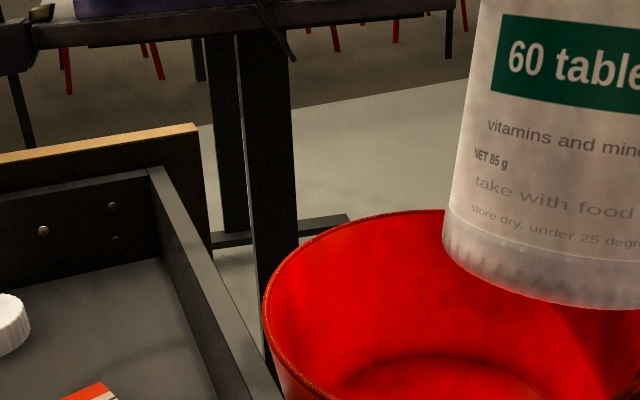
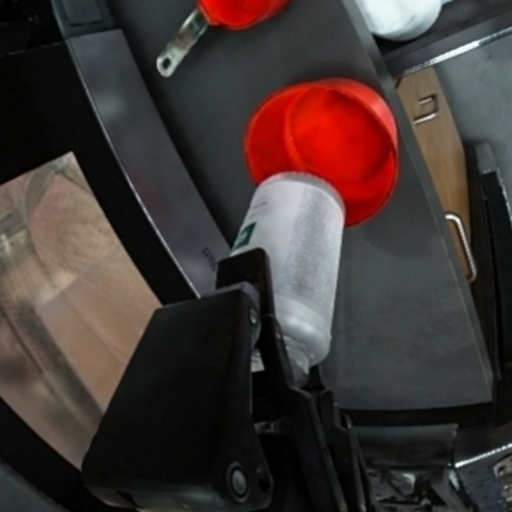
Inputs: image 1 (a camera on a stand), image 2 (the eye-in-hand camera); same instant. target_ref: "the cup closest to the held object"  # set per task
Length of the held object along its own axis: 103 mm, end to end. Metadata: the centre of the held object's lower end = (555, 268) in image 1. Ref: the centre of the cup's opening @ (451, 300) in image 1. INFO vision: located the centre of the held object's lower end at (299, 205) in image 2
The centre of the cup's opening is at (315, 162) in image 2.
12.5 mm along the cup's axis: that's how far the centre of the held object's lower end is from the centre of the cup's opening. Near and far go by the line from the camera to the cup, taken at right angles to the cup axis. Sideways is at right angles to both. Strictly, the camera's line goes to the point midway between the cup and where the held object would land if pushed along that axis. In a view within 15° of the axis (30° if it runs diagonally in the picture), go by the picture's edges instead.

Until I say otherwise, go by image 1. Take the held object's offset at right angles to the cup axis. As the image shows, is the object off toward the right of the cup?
Yes
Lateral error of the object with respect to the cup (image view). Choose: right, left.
Right
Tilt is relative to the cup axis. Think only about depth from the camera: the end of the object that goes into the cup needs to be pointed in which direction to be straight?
Away from the camera
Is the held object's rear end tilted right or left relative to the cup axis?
Right
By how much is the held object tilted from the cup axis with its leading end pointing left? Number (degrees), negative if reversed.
6
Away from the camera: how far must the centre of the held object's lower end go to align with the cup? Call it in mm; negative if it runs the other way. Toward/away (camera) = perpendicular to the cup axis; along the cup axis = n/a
2.0
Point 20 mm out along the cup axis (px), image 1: (453, 228)
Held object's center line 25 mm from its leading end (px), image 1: (576, 162)
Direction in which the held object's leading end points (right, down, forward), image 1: [-0.11, 0.96, 0.26]
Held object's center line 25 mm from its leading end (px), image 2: (291, 236)
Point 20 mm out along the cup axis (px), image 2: (302, 178)
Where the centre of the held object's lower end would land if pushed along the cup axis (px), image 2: (307, 195)
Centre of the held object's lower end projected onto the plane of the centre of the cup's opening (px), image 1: (550, 314)
